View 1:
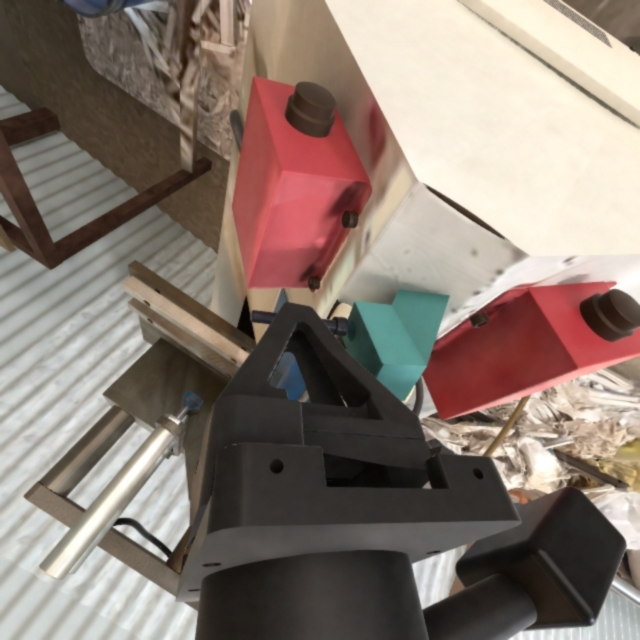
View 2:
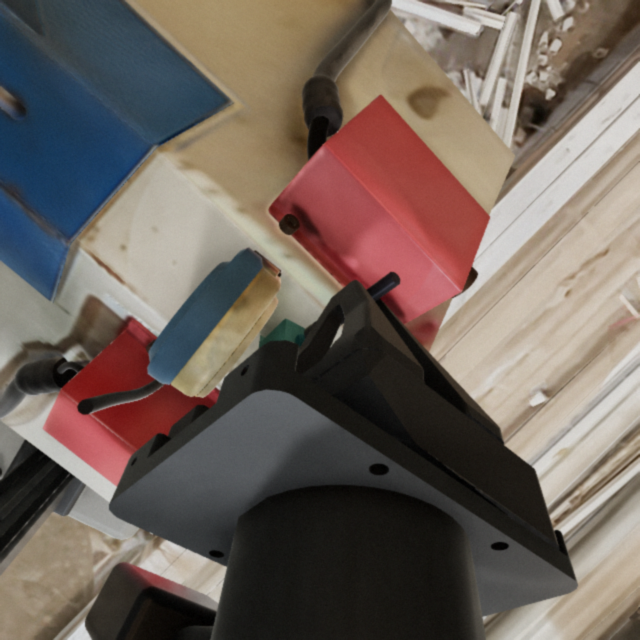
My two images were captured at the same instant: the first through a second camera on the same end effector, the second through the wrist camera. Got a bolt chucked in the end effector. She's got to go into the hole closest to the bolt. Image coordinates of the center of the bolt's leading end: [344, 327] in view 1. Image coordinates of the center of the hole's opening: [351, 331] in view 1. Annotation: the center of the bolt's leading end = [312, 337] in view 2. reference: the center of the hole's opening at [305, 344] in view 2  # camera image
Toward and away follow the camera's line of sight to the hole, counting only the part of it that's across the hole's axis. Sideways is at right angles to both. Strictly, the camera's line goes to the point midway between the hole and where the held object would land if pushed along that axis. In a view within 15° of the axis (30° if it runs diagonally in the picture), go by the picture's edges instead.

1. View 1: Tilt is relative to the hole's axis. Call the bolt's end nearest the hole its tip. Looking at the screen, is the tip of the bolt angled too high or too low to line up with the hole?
Too low

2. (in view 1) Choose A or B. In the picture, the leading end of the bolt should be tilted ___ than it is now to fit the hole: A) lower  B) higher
B

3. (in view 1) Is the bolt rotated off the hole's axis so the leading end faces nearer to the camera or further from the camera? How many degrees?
further, 4°

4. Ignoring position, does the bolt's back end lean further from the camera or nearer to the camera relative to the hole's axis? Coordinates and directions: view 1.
nearer

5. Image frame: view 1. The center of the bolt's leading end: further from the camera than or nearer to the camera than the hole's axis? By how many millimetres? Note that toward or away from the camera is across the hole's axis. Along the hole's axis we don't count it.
further, 1 mm

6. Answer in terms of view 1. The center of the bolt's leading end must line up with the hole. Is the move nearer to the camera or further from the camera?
nearer

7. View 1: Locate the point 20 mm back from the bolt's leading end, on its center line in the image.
[308, 322]

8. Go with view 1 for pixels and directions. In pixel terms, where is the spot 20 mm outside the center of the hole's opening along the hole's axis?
[314, 328]

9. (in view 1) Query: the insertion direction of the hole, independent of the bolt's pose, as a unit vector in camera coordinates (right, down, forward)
[0.95, 0.09, 0.30]

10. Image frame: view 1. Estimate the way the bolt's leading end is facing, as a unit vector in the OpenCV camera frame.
[0.93, 0.12, 0.36]

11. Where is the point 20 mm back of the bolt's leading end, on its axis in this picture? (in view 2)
[344, 314]

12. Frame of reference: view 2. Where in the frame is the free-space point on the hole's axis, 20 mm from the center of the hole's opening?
[334, 319]

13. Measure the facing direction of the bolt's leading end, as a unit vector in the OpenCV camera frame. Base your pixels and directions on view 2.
[-0.66, 0.49, 0.57]

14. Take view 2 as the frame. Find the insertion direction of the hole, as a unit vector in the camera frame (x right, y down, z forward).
[-0.61, 0.55, 0.57]

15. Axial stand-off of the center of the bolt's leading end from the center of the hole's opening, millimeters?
4 mm

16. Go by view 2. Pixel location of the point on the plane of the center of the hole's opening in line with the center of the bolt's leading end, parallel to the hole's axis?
[307, 342]

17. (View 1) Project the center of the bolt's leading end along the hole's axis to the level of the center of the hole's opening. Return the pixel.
[351, 327]

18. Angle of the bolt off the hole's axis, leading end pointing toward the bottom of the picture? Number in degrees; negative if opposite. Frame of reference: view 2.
-4

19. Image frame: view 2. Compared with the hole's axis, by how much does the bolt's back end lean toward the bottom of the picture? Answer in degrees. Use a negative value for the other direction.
4
